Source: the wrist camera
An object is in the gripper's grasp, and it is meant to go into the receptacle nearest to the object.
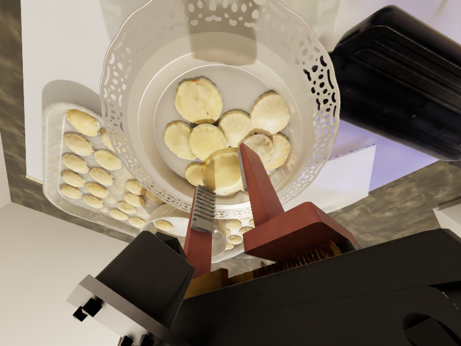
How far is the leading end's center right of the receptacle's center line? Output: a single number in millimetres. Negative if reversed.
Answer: +18.4
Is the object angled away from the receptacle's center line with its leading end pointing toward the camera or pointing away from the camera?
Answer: Toward
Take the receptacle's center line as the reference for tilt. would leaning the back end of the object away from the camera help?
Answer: no
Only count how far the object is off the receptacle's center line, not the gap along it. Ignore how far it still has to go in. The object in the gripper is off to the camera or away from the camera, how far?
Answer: To the camera, 15.4 mm.
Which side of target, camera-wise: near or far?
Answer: Near.
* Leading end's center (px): (228, 173)
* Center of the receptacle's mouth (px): (215, 148)
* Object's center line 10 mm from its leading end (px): (228, 181)
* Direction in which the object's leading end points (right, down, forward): [-0.07, -0.69, 0.72]
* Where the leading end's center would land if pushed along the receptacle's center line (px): (231, 141)
